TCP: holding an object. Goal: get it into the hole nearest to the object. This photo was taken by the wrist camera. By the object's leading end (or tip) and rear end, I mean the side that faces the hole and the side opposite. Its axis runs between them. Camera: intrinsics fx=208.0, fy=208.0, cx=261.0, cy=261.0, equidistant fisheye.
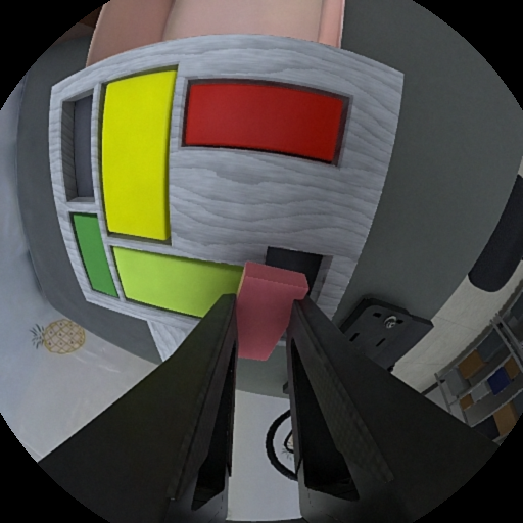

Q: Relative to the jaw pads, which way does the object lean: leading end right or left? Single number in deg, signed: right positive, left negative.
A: 0

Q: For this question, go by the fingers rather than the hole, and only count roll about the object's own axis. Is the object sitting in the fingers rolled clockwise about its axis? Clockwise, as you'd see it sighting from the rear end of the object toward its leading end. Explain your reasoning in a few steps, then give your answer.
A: Across its leading end, its midline runs from (232, 308) to (282, 316)
Square in the fingers, that would run from (232, 312) to (284, 312)
So it's rolled about 14° clockwise
Final answer: Yes

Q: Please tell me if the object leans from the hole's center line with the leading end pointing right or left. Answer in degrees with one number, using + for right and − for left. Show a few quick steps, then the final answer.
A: Leading end at (258, 312)
10 mm back along its center line: (258, 335)
If it were straight, that would be at (255, 334)
The difference has a component of 2.6 px right
At about 3.02 px/mm, that's 2.6 / 3.02 = 0.9 mm
Its rear end leans asin(0.9 / 10) = 5° that way, so its leading end points left
Final answer: -5

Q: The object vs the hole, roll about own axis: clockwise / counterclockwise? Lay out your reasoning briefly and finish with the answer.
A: Across its leading end, its midline runs from (232, 308) to (282, 316)
Matched to the hole, that would run from (232, 310) to (283, 314)
So it's rolled about 8° clockwise
Final answer: Clockwise

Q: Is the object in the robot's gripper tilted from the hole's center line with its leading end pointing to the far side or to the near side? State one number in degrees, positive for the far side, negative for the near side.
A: -3

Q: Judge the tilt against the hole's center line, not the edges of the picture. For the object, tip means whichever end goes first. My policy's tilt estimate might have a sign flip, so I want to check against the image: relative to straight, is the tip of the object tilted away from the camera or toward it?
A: The tip is tilted toward the camera.

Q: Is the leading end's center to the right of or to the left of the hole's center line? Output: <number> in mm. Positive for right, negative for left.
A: -10.4

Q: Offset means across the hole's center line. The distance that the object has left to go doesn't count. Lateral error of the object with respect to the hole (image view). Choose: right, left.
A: Left
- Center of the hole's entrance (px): (286, 303)
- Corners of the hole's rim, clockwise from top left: (266, 246), (332, 256), (299, 341), (251, 336)
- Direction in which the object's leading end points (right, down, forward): [-0.02, -0.56, 0.83]
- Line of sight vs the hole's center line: 43 degrees
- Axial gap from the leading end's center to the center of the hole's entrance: 5.3 mm
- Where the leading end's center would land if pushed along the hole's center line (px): (259, 303)
